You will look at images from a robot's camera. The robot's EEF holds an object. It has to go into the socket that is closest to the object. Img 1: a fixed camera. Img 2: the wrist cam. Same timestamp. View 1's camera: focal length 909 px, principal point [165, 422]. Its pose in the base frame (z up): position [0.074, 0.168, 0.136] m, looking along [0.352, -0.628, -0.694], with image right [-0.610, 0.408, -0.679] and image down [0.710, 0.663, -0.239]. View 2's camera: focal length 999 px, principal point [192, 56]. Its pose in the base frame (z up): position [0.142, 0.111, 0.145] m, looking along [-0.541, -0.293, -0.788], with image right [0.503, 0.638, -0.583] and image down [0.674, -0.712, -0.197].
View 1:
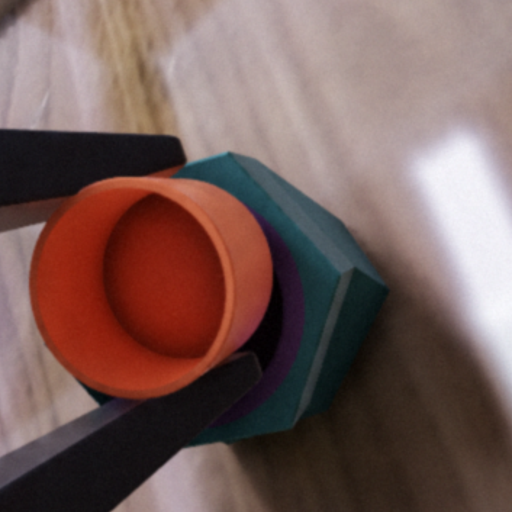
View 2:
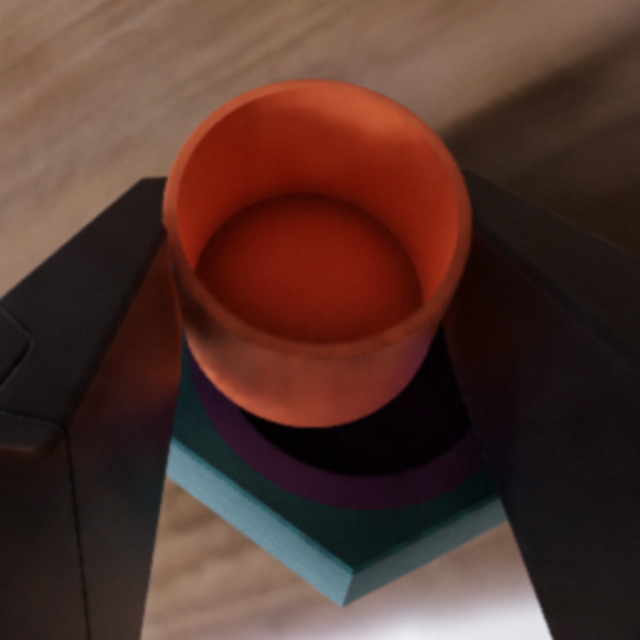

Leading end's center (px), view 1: [184, 274]
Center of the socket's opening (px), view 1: [183, 311]
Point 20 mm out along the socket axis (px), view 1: [144, 326]
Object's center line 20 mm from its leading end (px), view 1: [141, 287]
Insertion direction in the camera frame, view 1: [0.29, -0.22, 0.93]
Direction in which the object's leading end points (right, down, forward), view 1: [0.31, -0.24, 0.92]
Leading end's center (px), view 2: [305, 302]
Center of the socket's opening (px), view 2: [354, 328]
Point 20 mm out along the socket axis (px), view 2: [366, 252]
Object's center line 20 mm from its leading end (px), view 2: [313, 228]
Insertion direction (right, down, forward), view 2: [0.07, 0.59, 0.80]
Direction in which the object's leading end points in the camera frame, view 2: [0.05, 0.56, 0.82]
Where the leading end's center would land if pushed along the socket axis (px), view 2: [304, 307]
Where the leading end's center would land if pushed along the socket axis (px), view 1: [187, 273]

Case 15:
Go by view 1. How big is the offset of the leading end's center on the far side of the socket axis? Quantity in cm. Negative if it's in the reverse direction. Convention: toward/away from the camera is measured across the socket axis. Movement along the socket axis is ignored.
-0.25

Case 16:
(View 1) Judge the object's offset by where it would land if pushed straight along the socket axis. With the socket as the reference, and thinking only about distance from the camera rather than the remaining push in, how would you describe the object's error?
Closer to the camera than the target

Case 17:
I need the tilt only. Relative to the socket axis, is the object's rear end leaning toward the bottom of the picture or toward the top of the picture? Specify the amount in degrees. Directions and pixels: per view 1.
Down, 0.9°

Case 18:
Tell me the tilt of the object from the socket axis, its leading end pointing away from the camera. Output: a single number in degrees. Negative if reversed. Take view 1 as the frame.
-2.0

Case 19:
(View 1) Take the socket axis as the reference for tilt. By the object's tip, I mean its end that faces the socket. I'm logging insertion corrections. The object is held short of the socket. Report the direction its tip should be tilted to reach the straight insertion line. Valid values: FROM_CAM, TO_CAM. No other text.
FROM_CAM

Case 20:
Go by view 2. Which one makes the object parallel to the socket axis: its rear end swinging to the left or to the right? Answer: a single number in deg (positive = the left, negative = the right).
1.2
